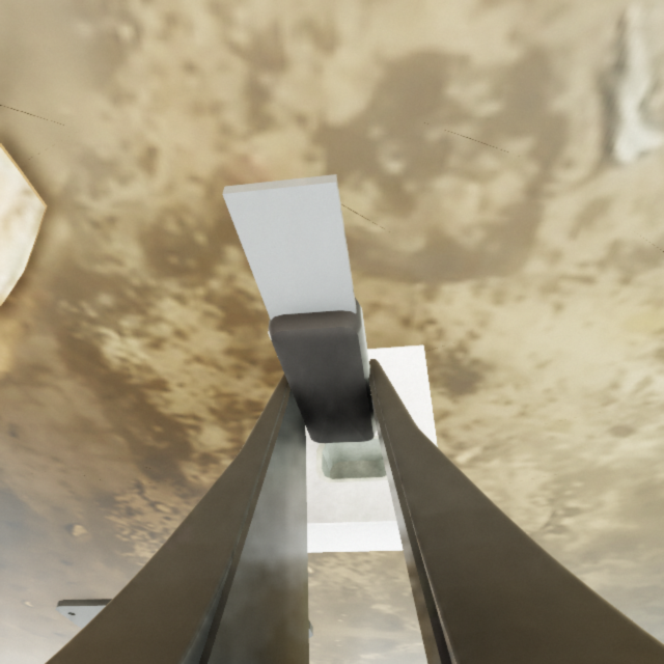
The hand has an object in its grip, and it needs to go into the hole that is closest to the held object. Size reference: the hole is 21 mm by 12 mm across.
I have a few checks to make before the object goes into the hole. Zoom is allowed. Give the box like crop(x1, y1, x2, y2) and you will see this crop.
crop(200, 270, 450, 520)
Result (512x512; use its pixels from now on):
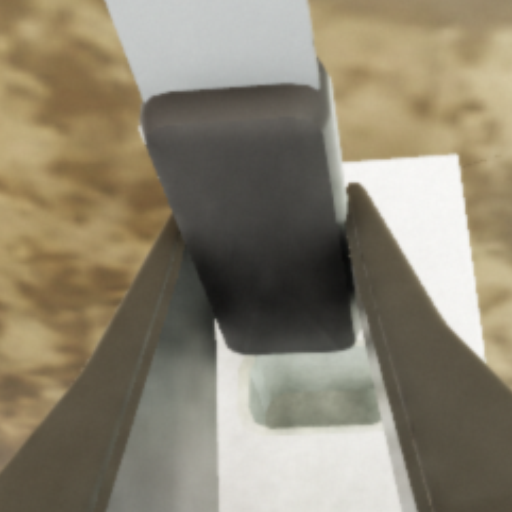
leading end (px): [294, 326]
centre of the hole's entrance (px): [320, 386]
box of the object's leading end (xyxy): [233, 295, 356, 359]
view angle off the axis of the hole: 23°
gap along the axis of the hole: 4.5 mm
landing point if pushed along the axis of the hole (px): [297, 340]

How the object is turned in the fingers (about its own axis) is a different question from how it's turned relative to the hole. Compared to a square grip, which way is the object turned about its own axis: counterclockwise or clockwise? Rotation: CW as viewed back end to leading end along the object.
clockwise

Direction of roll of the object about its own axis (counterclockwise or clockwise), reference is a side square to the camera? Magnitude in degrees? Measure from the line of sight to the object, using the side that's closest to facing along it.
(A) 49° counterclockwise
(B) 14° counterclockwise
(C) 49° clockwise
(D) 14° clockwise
D

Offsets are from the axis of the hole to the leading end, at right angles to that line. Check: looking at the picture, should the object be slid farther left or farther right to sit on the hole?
Farther right

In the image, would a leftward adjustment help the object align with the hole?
No

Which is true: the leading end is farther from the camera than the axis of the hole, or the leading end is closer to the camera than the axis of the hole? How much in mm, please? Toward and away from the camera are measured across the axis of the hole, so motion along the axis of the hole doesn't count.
7.9 mm farther

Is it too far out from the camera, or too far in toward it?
Too far out from the camera, 7.9 mm.

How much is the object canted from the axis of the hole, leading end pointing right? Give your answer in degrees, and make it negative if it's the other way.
0
